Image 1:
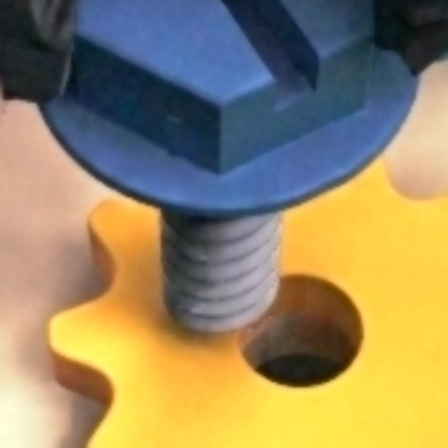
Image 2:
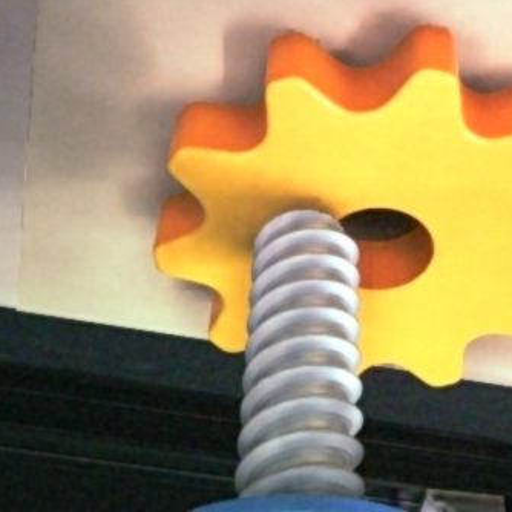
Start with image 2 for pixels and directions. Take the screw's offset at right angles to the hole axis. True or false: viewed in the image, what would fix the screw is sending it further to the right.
True

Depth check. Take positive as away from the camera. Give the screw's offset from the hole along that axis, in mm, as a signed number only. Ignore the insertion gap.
-2.7

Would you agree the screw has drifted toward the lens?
Yes

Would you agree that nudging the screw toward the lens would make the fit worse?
Yes
